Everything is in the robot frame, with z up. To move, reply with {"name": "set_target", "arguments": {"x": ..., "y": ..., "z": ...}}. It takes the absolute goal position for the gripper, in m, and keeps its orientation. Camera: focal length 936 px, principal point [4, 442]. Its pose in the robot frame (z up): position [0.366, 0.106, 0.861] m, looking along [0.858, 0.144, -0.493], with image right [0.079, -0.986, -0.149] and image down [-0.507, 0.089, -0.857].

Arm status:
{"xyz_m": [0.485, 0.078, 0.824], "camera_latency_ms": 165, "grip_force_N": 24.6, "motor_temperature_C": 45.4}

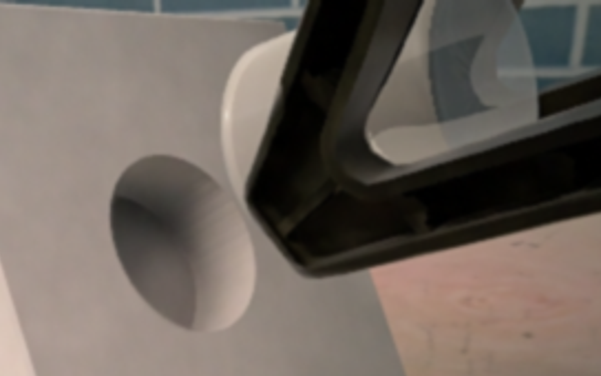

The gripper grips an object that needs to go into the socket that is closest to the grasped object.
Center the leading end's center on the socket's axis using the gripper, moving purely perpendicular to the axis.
{"name": "set_target", "arguments": {"x": 0.486, "y": 0.075, "z": 0.821}}
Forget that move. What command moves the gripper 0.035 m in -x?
{"name": "set_target", "arguments": {"x": 0.450, "y": 0.078, "z": 0.824}}
